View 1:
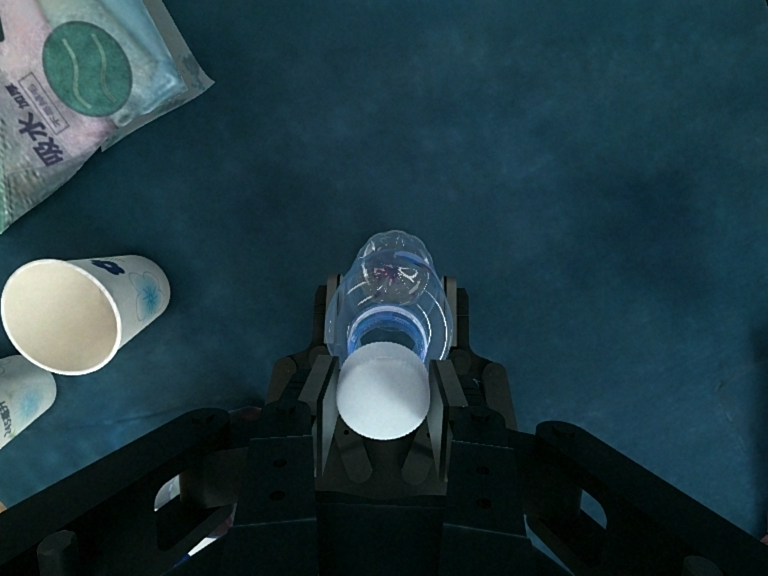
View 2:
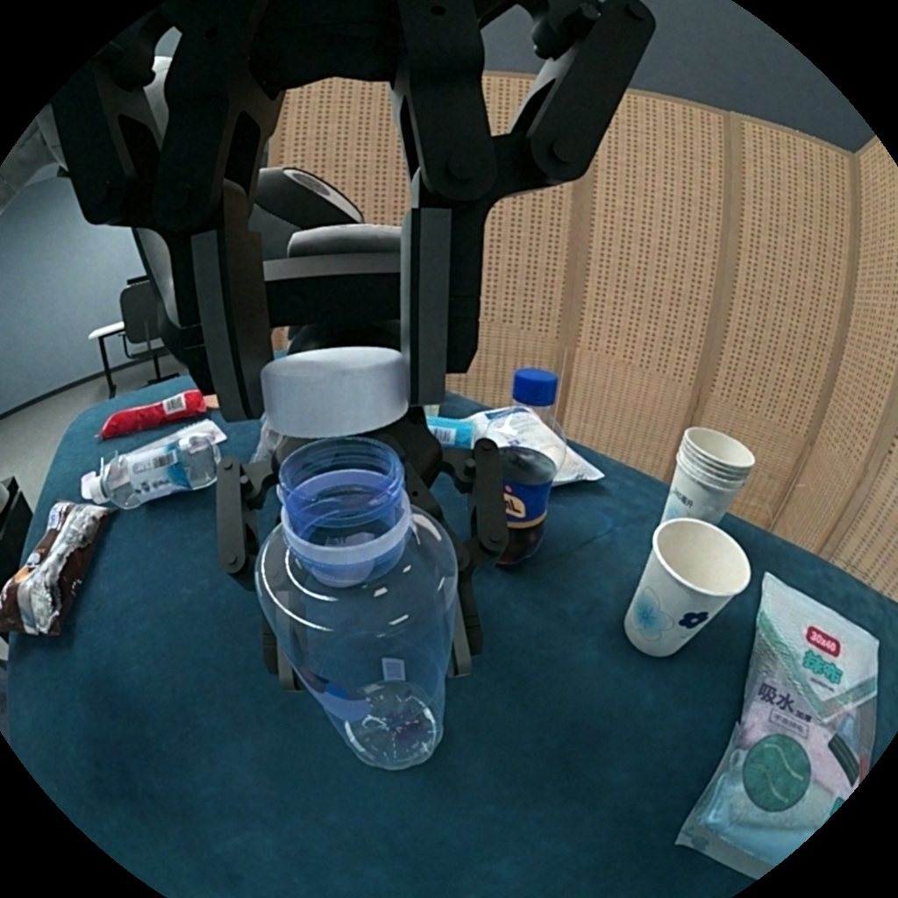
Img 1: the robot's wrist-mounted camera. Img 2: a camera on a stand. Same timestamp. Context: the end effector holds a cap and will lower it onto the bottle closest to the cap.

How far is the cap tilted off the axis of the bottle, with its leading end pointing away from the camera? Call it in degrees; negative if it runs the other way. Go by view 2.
-5
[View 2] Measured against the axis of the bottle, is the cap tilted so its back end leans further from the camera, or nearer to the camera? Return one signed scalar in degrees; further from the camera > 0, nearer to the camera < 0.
+5
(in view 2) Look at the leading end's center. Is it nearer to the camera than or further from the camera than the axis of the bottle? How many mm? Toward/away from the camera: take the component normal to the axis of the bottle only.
4.9 mm further
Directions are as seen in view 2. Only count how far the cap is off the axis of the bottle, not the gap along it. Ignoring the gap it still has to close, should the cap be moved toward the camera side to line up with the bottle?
Yes
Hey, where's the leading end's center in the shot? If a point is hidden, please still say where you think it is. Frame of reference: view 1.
[383, 382]
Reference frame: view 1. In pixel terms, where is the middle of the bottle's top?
[386, 357]
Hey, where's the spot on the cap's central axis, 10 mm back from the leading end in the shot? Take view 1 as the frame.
[383, 397]
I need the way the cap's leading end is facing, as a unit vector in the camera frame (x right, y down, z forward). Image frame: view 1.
[0.02, -0.31, 0.95]
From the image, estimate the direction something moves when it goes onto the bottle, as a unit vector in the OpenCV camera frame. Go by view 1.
[0.04, -0.23, 0.97]
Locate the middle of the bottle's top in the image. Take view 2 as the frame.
[338, 464]
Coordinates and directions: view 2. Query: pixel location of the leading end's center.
[337, 410]
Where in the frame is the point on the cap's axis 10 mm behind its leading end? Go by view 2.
[333, 366]
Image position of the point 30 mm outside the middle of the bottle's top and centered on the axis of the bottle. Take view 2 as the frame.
[326, 328]
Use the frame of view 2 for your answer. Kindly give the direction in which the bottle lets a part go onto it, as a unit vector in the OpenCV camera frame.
[-0.04, 0.87, 0.49]
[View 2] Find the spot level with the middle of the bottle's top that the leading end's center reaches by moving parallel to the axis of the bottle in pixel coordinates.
[341, 453]
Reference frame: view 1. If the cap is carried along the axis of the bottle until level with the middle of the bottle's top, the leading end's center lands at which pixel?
[384, 370]
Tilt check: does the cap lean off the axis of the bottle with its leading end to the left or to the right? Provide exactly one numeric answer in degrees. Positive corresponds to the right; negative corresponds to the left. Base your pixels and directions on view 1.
-1
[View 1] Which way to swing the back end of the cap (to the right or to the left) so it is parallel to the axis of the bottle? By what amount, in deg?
1 deg left
